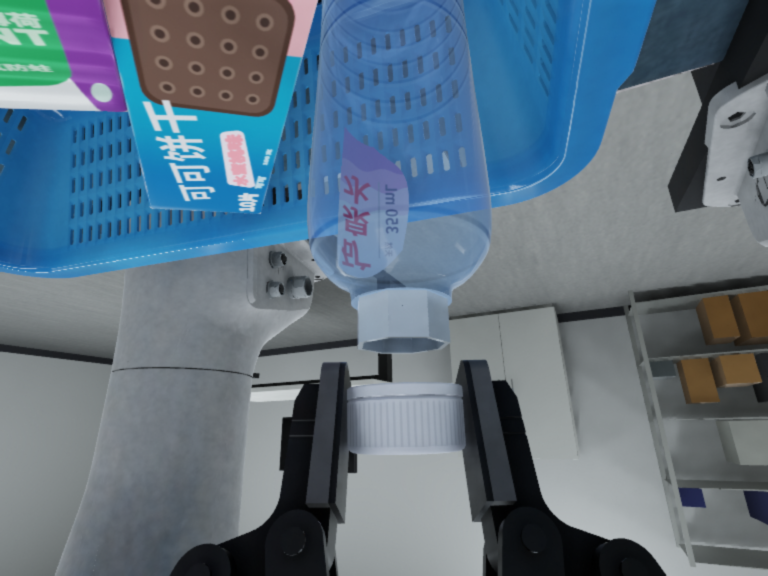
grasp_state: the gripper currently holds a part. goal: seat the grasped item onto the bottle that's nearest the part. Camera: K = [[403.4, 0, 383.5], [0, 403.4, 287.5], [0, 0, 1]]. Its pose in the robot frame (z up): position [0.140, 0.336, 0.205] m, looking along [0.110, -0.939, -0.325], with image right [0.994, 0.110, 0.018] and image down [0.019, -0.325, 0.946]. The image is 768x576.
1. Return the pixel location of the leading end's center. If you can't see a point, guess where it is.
[404, 387]

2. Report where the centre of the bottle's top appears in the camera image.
[402, 346]

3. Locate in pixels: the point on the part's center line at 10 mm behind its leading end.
[405, 424]

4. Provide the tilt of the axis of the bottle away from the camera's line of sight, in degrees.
79°

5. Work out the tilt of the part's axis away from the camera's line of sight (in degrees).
85°

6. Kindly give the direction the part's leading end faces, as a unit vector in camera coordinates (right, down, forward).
[-0.02, -0.95, 0.32]

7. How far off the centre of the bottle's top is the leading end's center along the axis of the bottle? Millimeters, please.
11.4 mm

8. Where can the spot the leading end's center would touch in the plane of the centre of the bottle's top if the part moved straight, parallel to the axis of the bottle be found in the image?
[402, 348]

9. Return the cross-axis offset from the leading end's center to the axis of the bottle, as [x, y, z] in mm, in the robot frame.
[-0.6, 3.9, 0.0]

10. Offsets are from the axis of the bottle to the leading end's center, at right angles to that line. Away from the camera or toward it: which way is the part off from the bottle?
away

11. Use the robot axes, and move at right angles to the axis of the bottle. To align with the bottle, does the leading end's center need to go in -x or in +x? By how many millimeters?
-x, 0.6 mm

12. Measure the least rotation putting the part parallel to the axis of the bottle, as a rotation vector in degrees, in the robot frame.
[0, 0, 0]

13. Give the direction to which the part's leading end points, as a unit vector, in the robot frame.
[0.00, 0.00, -1.00]

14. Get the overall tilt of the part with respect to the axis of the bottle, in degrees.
0°
